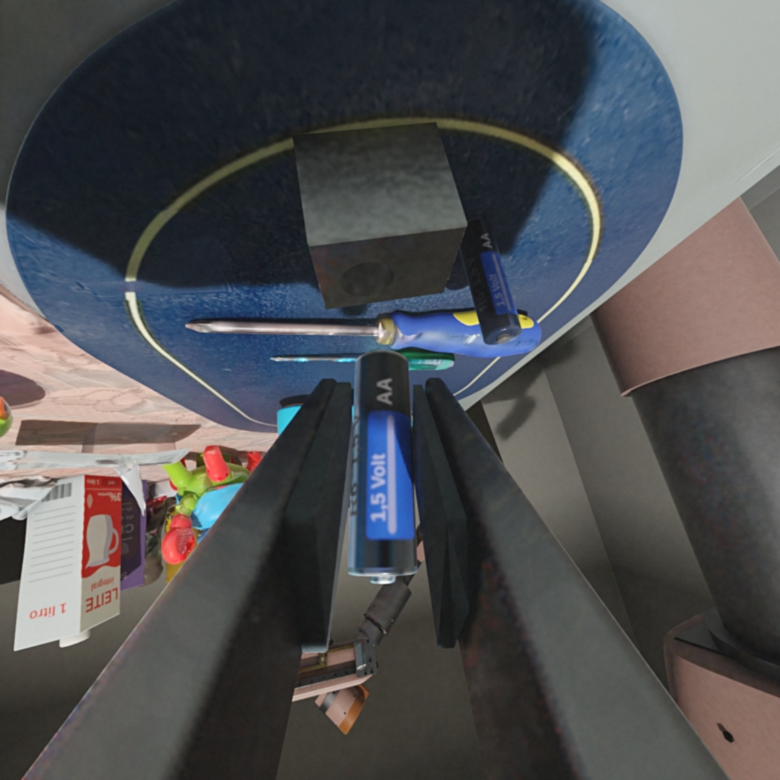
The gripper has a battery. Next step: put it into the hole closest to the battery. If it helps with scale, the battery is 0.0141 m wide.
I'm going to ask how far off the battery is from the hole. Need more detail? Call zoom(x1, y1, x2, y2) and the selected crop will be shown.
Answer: zoom(170, 160, 590, 580)
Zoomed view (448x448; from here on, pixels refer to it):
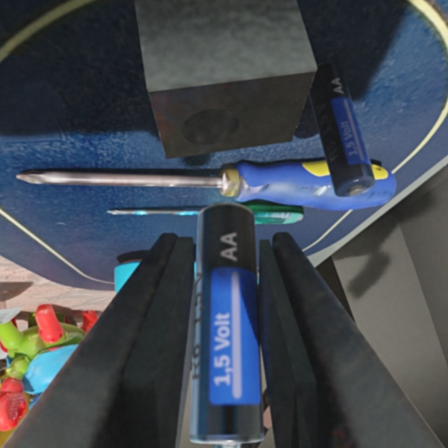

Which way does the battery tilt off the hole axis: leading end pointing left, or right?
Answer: right

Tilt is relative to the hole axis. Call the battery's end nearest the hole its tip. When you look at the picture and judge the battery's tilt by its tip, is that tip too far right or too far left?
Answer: The tip is too far right.

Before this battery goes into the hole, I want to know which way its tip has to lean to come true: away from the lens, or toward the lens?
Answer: Toward the lens

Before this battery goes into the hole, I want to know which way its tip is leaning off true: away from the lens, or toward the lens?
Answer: Away from the lens

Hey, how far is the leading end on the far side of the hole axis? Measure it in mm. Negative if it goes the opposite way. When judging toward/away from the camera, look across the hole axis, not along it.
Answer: -2

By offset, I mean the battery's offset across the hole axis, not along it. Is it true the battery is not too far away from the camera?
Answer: Yes

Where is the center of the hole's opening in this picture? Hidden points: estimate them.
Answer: (210, 128)

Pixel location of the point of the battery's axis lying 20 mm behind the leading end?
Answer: (226, 293)

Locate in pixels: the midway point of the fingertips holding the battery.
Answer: (226, 282)

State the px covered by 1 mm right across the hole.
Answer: 3.7

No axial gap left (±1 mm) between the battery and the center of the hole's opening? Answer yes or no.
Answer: no

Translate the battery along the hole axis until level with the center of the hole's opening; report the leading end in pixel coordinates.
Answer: (208, 125)

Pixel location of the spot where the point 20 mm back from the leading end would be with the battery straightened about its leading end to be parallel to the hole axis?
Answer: (241, 295)
